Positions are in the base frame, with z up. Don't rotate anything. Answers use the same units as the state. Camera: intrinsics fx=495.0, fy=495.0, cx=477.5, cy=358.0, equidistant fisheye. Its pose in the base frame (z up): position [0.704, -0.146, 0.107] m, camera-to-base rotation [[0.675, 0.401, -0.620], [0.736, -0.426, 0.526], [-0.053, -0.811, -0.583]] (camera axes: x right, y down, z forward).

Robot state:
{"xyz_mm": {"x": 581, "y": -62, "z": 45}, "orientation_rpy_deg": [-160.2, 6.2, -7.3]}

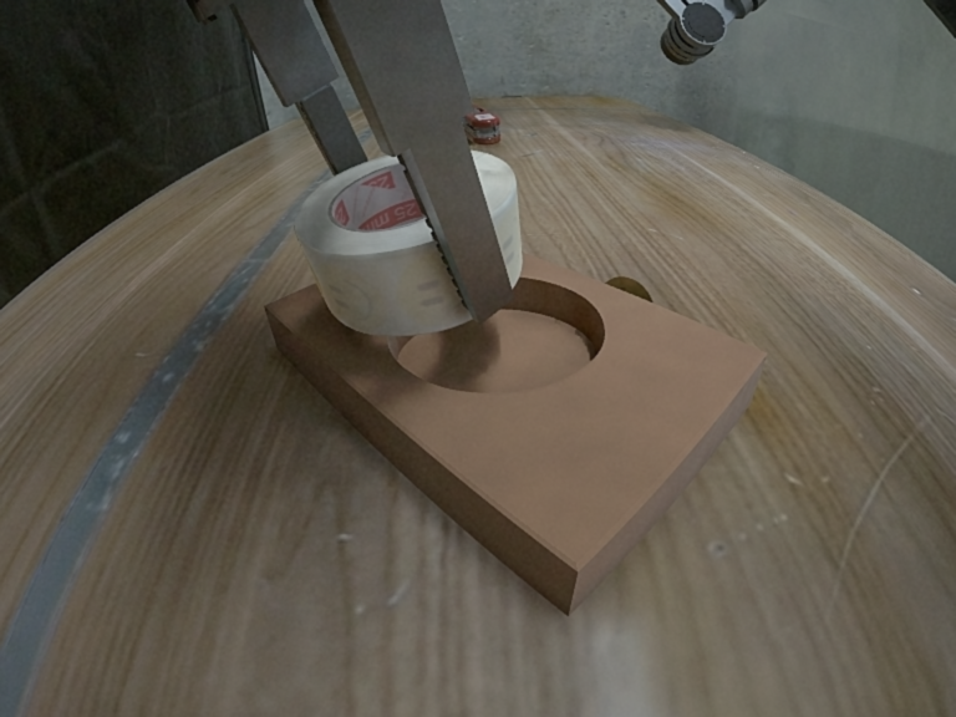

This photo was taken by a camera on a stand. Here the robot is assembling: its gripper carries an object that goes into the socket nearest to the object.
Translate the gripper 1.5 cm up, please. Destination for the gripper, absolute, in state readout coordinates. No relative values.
{"x": 581, "y": -62, "z": 60}
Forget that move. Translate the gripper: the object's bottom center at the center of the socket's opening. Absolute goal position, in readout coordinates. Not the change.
{"x": 605, "y": -52, "z": 29}
